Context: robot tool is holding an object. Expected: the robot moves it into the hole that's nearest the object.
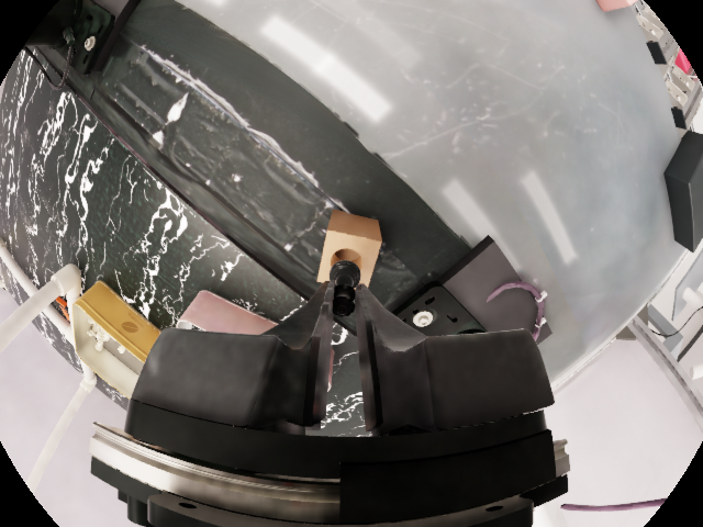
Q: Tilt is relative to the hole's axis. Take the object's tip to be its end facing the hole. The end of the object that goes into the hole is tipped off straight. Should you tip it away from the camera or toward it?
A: toward
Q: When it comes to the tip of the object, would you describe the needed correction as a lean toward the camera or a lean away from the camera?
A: Toward
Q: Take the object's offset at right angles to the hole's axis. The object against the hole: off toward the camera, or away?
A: toward the camera
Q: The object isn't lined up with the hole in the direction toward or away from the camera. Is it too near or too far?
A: Too near
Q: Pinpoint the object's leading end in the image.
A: (345, 274)
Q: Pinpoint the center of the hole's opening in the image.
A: (346, 263)
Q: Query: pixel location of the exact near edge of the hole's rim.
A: (347, 248)
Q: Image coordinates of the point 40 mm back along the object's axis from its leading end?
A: (342, 310)
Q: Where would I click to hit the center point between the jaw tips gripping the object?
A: (343, 280)
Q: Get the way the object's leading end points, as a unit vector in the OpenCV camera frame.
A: [0.02, -0.41, 0.91]
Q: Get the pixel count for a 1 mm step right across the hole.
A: 1.4
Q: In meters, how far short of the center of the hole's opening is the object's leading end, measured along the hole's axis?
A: 0.0285 m
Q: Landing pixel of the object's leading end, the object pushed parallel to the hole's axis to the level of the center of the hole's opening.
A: (346, 253)
